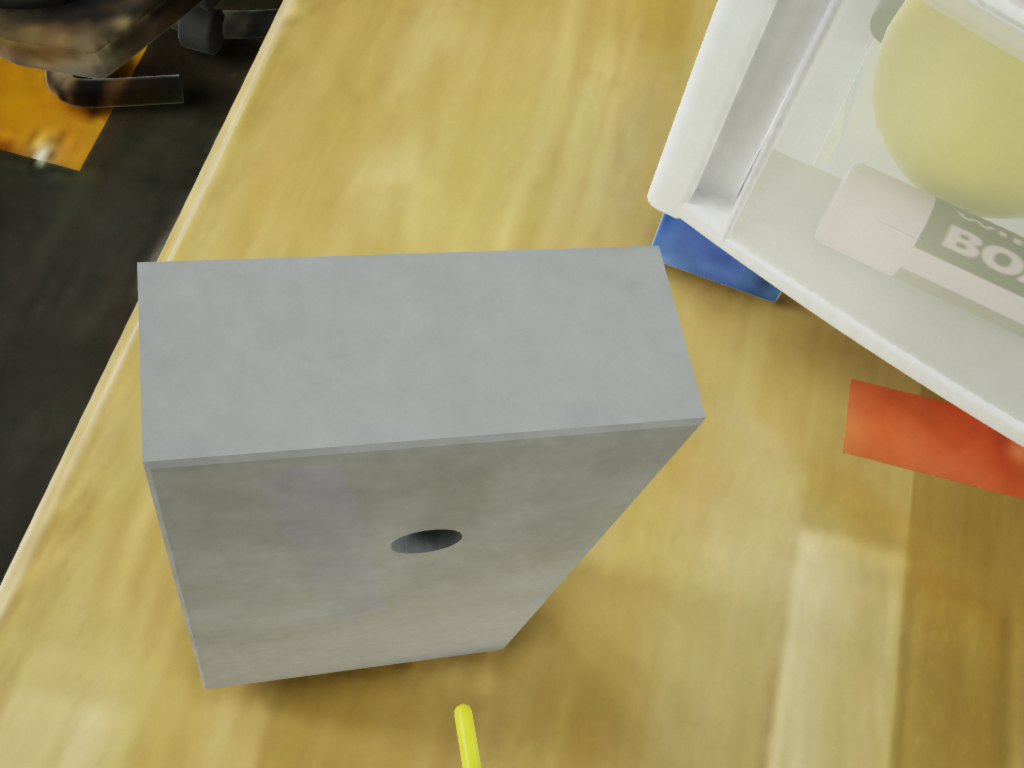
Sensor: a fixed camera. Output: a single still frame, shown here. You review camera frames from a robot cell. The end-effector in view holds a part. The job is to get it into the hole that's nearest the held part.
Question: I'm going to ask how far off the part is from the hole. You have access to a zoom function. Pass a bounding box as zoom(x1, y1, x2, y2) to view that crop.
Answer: zoom(280, 448, 600, 768)
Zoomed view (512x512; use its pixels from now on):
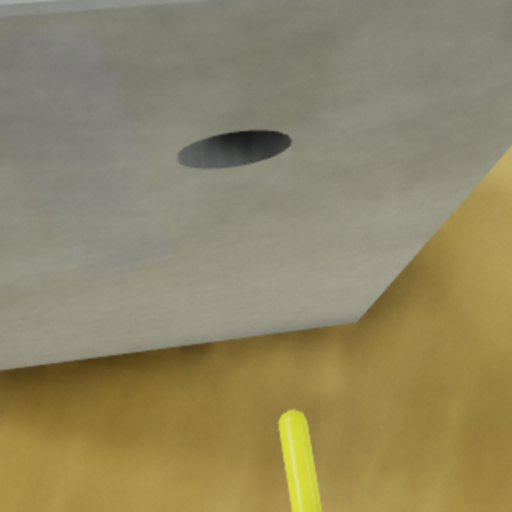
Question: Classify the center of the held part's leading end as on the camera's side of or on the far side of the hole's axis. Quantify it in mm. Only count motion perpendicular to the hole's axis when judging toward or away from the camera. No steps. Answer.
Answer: 4 mm to the far side
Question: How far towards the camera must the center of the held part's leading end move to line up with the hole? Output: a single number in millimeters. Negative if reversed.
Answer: 4
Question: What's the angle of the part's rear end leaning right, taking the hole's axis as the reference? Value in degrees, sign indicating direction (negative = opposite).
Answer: 1
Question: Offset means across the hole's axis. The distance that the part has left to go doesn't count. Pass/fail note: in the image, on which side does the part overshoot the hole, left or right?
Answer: Right
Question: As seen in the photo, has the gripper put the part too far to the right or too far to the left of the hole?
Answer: It has put it too far to the right.
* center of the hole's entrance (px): [234, 150]
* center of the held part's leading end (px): [290, 409]
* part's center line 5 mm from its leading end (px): [300, 468]
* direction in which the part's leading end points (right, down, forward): [-0.19, -0.90, 0.40]
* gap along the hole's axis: 23 mm
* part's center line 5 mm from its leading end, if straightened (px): [299, 468]
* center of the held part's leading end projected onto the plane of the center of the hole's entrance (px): [253, 160]
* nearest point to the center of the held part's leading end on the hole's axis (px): [270, 405]
